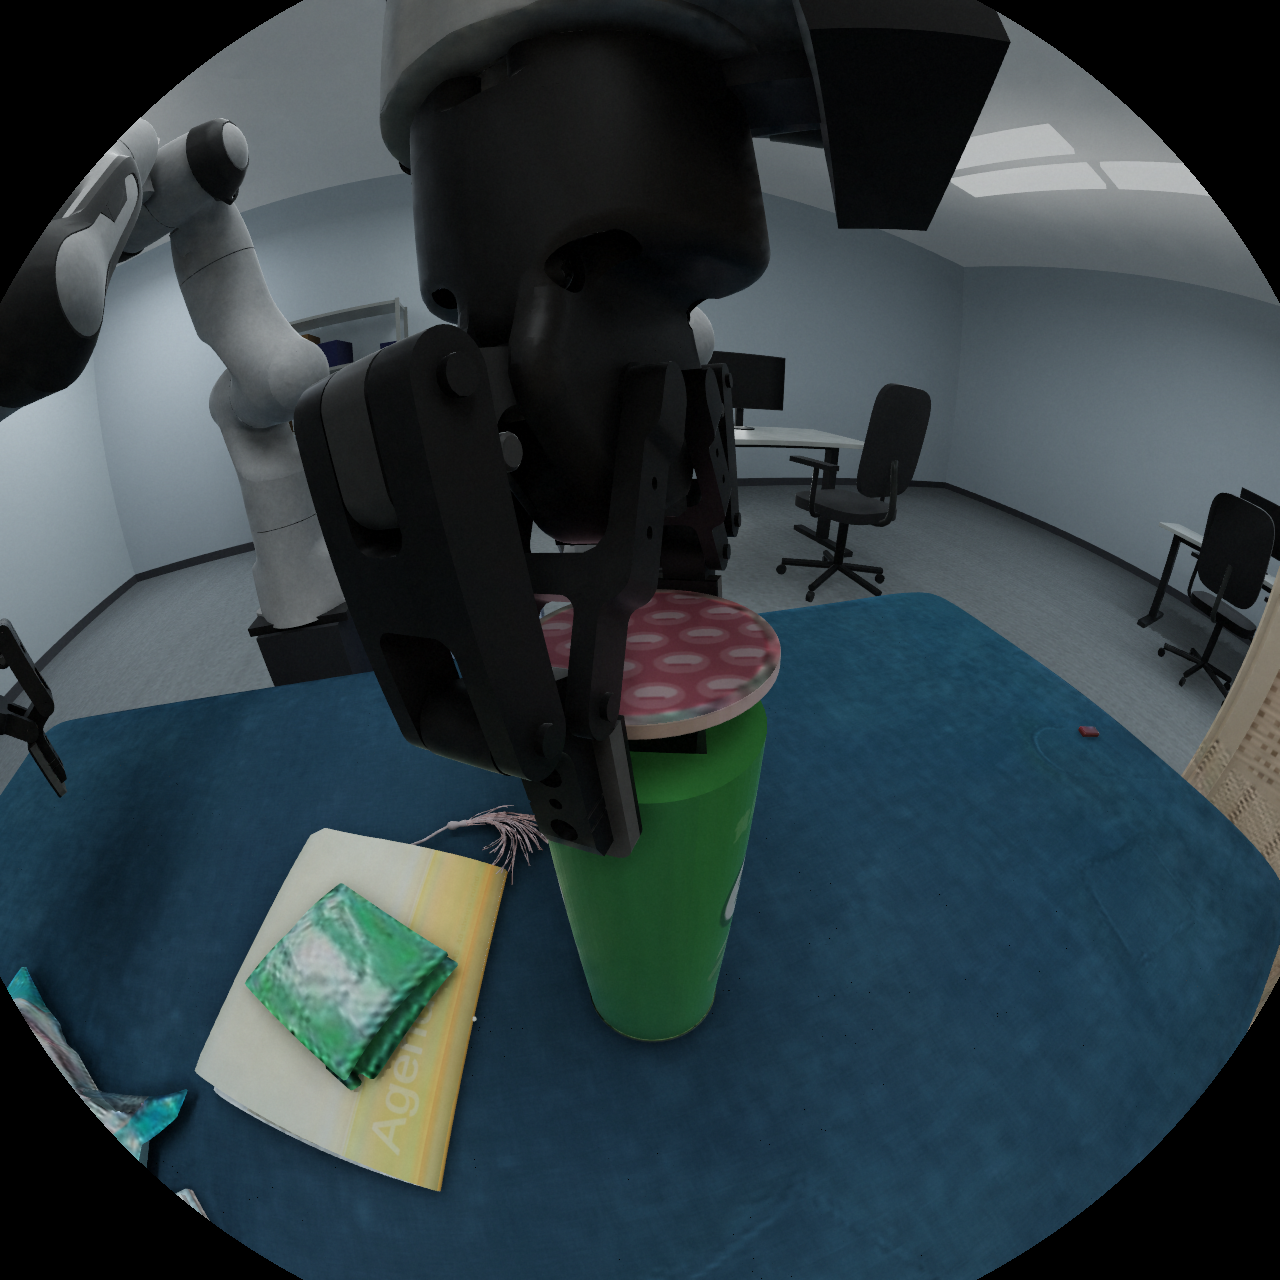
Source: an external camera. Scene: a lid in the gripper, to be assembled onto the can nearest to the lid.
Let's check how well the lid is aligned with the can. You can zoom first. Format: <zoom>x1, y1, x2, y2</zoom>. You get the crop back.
<zoom>410, 450, 890, 930</zoom>
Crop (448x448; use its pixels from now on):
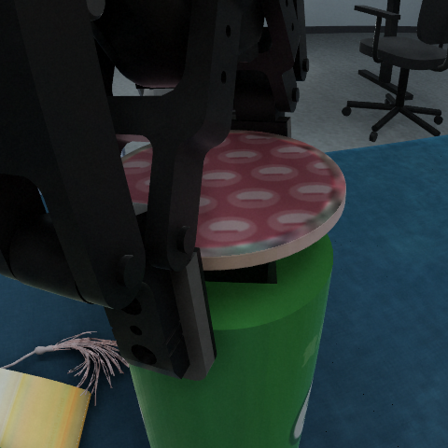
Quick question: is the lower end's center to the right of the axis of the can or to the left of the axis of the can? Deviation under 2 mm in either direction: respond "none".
none
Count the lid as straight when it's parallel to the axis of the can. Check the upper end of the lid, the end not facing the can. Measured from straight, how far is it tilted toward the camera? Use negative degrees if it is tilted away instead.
-2°
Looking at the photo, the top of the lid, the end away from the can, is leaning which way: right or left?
left
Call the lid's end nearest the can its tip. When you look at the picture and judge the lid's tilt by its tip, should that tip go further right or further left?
The tip should go further left.
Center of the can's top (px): (219, 244)
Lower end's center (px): (218, 190)
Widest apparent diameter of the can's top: 227 px
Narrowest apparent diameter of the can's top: 144 px
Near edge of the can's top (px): (219, 331)
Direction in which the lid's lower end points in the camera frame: [0.06, 0.88, 0.47]
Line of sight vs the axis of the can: 52°
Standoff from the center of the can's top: 18.5 mm
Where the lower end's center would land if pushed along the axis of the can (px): (218, 243)
